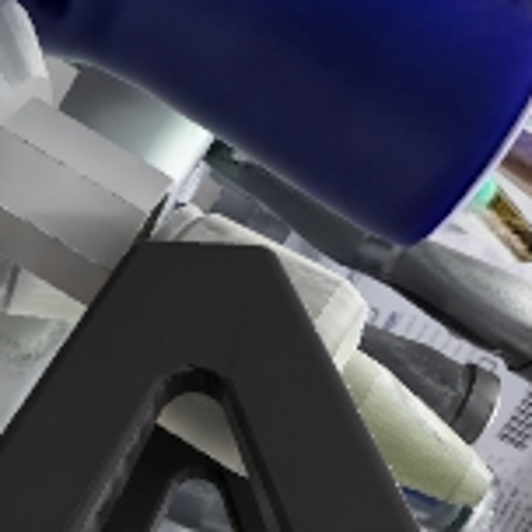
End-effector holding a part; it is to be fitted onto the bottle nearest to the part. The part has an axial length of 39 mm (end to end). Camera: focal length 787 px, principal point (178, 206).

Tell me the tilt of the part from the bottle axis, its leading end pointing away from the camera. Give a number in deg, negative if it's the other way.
15
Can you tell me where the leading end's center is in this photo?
(150, 294)
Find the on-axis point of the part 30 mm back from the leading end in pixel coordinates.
(399, 433)
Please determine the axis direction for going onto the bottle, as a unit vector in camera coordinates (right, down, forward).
[-0.86, -0.51, 0.07]
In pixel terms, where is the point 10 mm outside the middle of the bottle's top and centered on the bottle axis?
(213, 291)
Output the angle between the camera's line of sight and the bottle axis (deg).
85 degrees
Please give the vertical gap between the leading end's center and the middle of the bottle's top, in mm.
4.1 mm
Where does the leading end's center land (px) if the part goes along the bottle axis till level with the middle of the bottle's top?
(118, 276)
